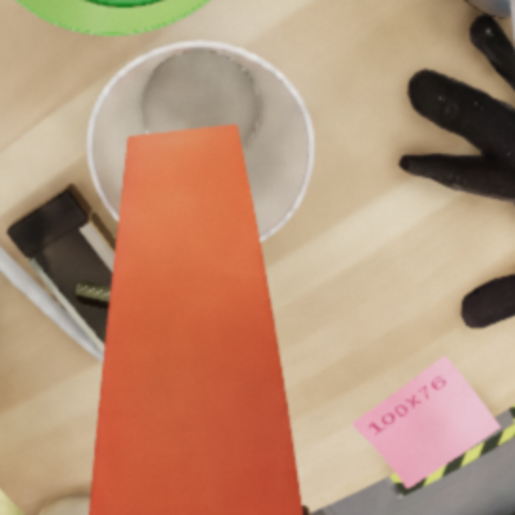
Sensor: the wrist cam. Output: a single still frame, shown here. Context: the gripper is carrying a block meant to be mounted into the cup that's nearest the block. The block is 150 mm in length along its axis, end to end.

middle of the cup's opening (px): (200, 155)
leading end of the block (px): (188, 176)
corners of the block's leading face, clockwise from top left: (127, 135), (237, 122), (244, 213), (144, 224)
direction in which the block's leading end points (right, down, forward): [0.02, -0.56, 0.83]
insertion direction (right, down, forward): [0.08, -0.30, 0.95]
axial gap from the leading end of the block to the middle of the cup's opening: 5.8 mm
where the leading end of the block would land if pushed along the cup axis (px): (188, 171)
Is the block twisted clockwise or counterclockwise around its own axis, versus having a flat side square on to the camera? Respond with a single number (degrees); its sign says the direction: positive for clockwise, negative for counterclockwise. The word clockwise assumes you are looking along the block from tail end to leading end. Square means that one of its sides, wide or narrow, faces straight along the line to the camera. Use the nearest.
-4
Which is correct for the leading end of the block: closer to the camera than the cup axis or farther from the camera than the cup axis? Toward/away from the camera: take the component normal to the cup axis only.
farther
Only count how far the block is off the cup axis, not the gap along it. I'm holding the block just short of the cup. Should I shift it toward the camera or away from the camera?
I should shift it toward the camera.
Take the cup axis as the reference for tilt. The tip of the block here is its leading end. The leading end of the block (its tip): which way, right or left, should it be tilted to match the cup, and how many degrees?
Right, 3°
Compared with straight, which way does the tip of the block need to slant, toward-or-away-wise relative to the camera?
Away from the camera
